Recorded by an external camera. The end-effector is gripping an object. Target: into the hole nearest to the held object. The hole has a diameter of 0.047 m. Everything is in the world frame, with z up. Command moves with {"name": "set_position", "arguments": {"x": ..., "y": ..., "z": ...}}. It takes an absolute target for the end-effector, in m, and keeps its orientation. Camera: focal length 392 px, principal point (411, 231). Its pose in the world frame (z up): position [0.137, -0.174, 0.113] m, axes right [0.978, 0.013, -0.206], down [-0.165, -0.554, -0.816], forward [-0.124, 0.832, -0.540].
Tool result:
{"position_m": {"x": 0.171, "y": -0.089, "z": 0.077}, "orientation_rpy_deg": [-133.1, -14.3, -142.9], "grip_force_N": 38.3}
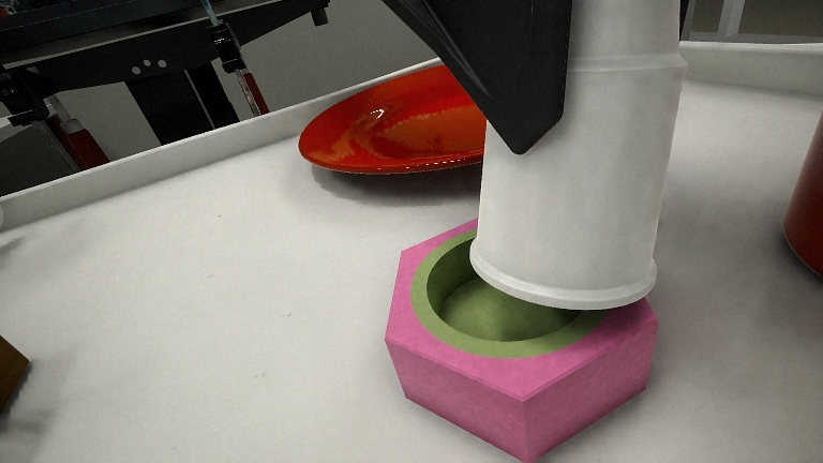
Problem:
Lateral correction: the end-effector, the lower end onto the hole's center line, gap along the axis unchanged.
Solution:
{"name": "set_position", "arguments": {"x": 0.158, "y": -0.083, "z": 0.077}}
